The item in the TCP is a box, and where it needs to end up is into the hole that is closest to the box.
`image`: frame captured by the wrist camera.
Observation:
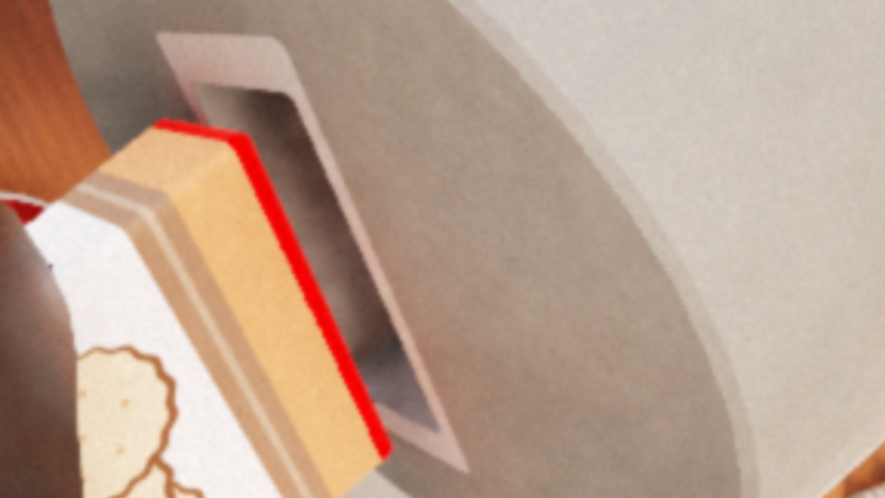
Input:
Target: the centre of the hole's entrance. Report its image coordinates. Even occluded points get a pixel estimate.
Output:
(322, 268)

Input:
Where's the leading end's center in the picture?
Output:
(287, 290)

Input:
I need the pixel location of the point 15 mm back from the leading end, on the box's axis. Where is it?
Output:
(191, 369)

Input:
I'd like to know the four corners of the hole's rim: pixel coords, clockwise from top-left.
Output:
(183, 71), (291, 95), (447, 444), (343, 383)

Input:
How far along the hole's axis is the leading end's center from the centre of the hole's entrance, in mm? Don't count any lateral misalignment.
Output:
2.8 mm

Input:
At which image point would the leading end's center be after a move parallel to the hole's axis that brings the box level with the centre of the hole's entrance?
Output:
(305, 275)

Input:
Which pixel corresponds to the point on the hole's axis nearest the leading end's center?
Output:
(304, 284)

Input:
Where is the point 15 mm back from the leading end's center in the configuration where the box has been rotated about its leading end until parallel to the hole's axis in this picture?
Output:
(192, 371)

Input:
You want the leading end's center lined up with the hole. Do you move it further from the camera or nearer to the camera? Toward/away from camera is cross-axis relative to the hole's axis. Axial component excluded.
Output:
nearer

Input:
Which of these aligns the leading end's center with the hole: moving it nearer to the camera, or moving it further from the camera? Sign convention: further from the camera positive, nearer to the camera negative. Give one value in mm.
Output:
-5.8

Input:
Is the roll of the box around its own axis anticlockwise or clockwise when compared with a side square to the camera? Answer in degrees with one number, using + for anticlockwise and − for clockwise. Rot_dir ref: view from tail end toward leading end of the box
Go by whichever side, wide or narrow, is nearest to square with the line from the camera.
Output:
-36

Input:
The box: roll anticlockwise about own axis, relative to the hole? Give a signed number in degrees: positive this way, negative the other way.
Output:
1

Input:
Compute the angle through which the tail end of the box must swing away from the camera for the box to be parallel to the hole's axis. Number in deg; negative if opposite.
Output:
1

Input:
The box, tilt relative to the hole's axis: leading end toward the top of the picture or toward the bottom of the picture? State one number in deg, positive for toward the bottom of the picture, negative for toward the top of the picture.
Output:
1
